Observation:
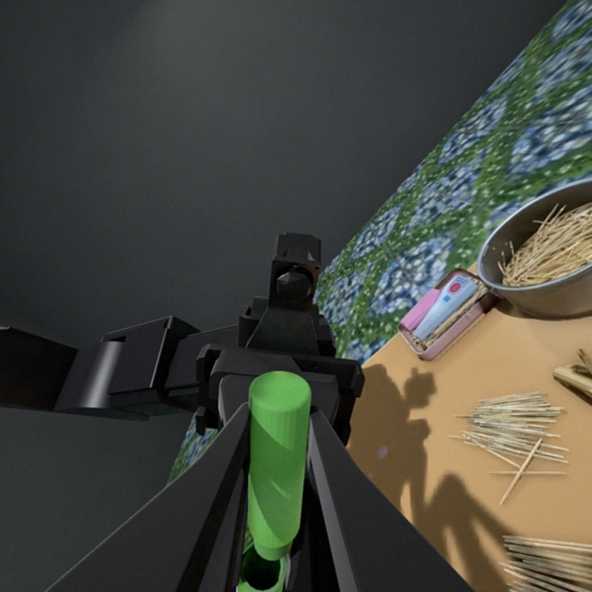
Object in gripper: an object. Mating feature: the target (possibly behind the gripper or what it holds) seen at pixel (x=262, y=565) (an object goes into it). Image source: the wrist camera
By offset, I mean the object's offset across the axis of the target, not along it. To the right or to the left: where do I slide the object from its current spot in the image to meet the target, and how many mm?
To the left, 2.3 mm

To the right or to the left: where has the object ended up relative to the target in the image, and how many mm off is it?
To the right, 2.3 mm

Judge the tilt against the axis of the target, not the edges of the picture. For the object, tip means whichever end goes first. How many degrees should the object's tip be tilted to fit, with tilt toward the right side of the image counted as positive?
-5°

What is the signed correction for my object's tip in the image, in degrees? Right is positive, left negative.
-5°

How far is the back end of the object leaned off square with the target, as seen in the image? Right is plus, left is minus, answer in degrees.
-5°

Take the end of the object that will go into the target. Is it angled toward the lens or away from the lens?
Toward the lens

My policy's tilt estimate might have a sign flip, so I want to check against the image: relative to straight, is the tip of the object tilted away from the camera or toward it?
The tip is tilted toward the camera.
